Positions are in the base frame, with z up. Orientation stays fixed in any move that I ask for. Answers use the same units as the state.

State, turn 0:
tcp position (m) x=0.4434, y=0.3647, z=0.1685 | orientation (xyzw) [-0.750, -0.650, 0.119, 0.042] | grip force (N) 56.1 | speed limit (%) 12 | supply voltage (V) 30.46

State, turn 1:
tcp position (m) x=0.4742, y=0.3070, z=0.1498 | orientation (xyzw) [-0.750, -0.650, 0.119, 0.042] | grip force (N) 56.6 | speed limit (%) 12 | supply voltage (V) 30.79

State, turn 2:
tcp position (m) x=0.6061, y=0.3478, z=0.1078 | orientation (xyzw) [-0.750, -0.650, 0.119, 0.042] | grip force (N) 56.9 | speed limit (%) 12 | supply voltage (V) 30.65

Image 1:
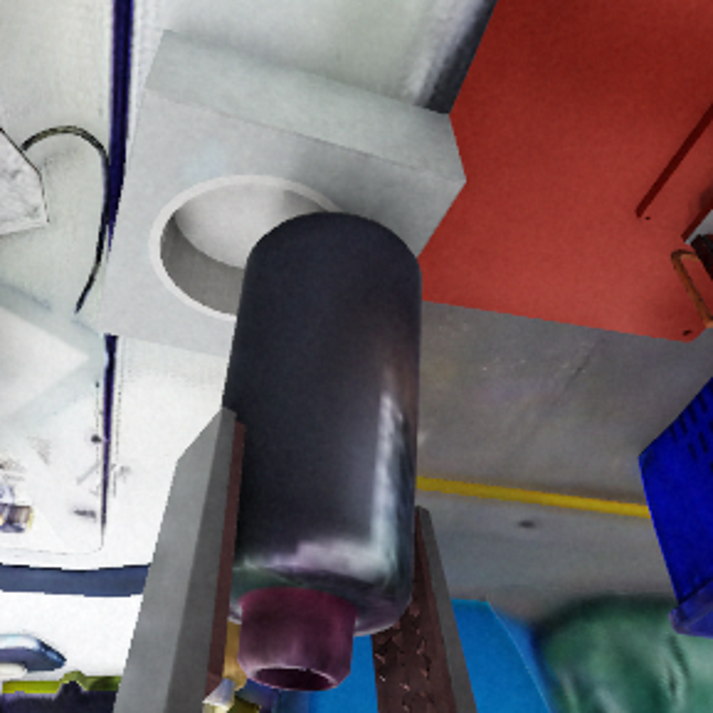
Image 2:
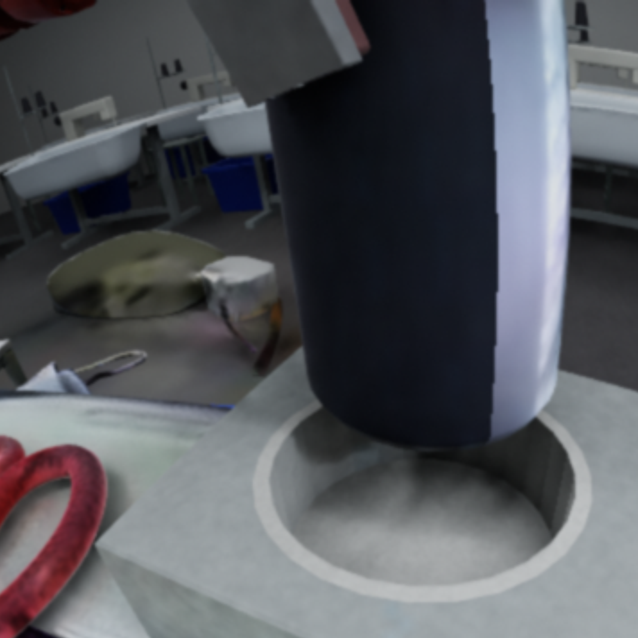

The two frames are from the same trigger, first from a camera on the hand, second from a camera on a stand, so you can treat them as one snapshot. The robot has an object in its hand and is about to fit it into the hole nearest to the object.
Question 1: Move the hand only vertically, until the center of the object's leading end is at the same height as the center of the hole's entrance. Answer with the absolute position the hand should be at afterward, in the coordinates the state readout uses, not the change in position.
x=0.6061, y=0.3478, z=0.1025

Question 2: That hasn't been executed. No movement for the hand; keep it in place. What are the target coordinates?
x=0.6061, y=0.3478, z=0.1078
